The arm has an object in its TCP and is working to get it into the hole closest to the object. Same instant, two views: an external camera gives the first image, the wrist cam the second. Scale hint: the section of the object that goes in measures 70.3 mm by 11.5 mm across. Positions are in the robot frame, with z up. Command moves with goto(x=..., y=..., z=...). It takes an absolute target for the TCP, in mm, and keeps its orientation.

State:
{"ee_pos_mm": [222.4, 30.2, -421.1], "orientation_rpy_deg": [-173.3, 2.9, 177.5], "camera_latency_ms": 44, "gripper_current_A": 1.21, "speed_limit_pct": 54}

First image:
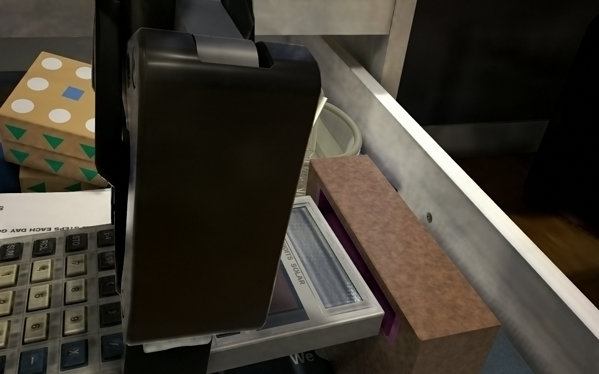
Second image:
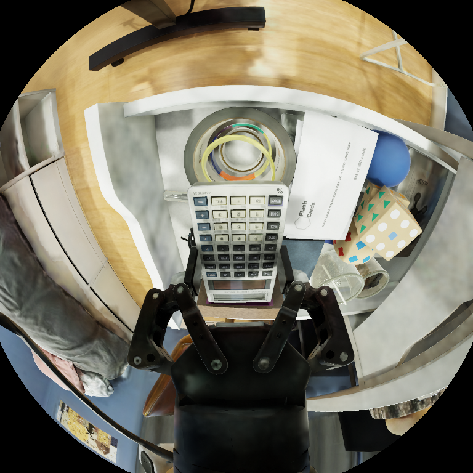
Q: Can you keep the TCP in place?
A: goto(x=222.4, y=30.2, z=-421.1)
